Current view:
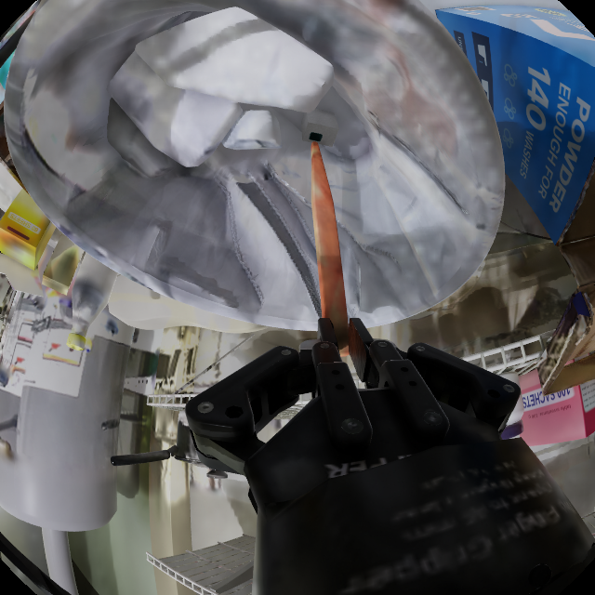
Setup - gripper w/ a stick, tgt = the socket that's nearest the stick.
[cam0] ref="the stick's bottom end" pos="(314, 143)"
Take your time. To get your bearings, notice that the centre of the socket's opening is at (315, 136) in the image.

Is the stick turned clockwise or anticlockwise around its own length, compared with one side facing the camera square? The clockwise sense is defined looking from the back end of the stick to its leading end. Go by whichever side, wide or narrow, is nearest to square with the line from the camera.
clockwise
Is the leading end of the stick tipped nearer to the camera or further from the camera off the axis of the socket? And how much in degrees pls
7° nearer
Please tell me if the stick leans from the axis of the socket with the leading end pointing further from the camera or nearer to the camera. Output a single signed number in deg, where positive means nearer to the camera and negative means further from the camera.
+7
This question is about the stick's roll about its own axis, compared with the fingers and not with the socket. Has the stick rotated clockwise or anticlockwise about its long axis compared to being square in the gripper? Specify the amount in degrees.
Can't tell exactly from this view: somewhere between 33° clockwise and 2° clockwise. I'd look again from closer, or from another side.
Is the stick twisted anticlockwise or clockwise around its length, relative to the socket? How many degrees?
Hard to tell from this view: probably between 5° clockwise and 26° anticlockwise. A closer look or another angle would help.
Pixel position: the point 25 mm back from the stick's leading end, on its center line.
(316, 158)
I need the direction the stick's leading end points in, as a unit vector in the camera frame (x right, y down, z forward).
[-0.04, -0.93, 0.37]
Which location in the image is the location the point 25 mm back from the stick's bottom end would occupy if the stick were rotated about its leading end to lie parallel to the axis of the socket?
(316, 155)
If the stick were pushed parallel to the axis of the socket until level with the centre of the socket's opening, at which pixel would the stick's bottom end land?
(313, 137)
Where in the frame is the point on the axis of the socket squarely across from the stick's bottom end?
(316, 143)
